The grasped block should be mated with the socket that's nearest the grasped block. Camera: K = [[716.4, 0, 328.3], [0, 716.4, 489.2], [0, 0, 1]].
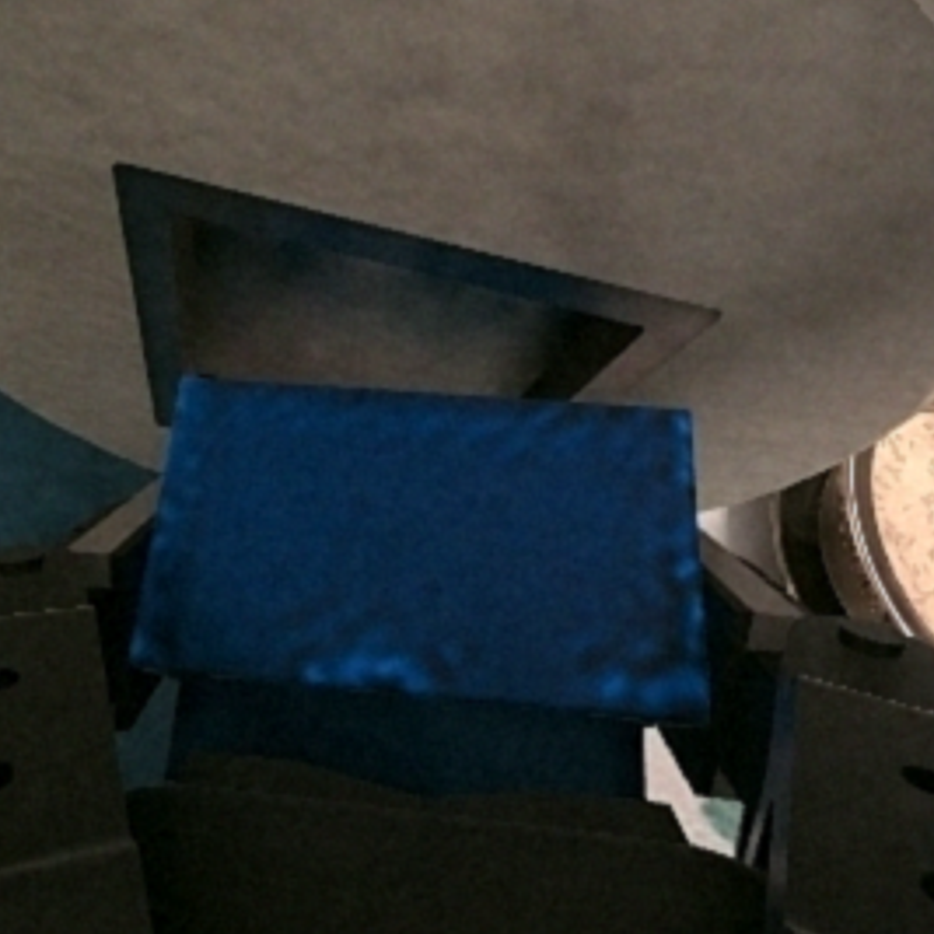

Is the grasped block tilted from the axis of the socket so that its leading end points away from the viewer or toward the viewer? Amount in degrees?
Toward, 1 degree
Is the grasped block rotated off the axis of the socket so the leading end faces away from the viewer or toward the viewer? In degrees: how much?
Toward, 1 degree
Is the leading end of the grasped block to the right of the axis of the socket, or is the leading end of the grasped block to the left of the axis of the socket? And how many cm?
Right, 1.04 cm
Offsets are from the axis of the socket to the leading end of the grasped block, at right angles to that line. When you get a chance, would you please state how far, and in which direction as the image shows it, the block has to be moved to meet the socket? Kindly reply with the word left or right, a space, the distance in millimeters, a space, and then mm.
left 10.4 mm
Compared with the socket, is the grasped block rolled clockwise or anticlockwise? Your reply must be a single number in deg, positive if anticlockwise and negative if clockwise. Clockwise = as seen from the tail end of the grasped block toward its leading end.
12
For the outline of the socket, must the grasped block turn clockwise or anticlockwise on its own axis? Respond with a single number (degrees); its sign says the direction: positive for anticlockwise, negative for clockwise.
-12
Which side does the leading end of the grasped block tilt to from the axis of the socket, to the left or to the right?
Left
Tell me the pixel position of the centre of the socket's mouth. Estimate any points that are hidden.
[366, 384]
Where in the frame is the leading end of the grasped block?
[414, 479]
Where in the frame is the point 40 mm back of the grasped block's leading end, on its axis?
[396, 734]
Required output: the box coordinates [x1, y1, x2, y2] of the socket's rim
[170, 211, 649, 482]
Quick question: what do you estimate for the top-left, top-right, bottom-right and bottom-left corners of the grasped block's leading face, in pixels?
[178, 376], [694, 409], [562, 544], [255, 518]
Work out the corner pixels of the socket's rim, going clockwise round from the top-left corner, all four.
[170, 211], [649, 328], [478, 482], [185, 419]
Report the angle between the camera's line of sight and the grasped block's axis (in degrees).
70 degrees
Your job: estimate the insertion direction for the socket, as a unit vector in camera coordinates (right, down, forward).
[0.16, -0.93, 0.34]
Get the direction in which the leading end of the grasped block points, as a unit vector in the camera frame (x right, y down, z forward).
[0.10, -0.94, 0.32]
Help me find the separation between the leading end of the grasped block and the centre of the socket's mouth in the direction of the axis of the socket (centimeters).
1.61 cm
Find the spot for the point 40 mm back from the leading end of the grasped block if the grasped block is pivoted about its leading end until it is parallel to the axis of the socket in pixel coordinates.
[381, 731]
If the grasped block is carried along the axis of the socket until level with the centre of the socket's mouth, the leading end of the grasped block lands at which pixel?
[425, 393]
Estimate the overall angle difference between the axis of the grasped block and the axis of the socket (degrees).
4 degrees
